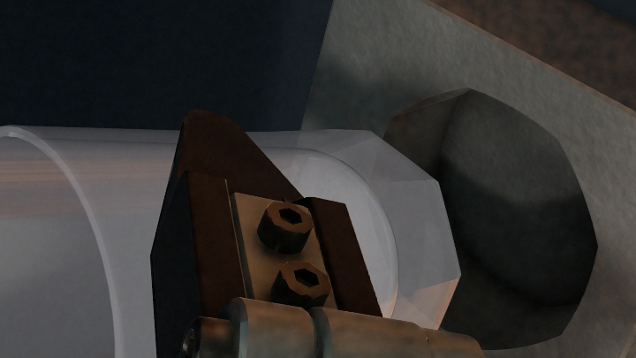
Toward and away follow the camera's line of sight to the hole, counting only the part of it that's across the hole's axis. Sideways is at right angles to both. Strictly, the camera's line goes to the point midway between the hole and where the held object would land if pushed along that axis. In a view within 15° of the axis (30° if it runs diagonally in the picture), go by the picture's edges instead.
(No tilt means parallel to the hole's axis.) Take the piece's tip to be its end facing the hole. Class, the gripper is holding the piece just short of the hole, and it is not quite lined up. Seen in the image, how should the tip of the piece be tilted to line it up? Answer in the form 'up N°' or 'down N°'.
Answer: up 10°
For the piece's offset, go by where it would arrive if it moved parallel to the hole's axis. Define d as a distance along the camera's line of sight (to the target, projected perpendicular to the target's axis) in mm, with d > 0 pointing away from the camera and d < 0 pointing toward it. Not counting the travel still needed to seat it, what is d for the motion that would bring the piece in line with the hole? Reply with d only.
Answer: -20.8
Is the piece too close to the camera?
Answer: No.
